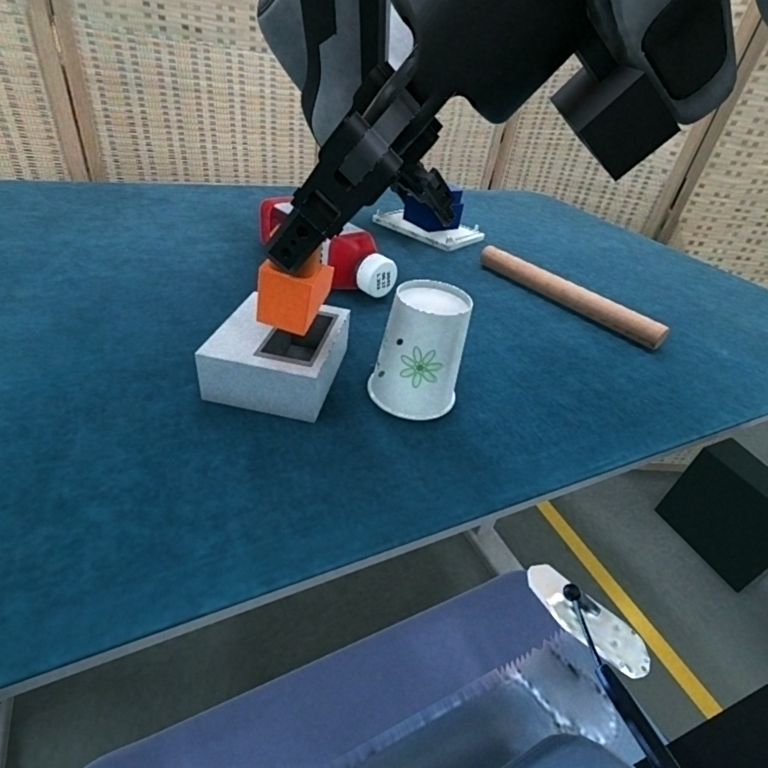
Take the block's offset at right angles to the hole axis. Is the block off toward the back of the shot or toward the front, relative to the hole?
Toward the front
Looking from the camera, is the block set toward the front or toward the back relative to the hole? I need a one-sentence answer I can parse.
It is set toward the front.
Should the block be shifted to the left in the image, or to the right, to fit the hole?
It should be shifted to the right.
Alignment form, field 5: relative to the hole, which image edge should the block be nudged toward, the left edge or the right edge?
Right edge
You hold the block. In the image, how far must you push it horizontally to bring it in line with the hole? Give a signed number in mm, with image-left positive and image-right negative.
-3.1 mm
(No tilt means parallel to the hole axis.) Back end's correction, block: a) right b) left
b
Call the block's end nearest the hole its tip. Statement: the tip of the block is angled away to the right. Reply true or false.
false
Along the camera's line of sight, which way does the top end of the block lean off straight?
Toward the camera
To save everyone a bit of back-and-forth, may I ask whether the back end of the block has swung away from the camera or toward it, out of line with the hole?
Toward
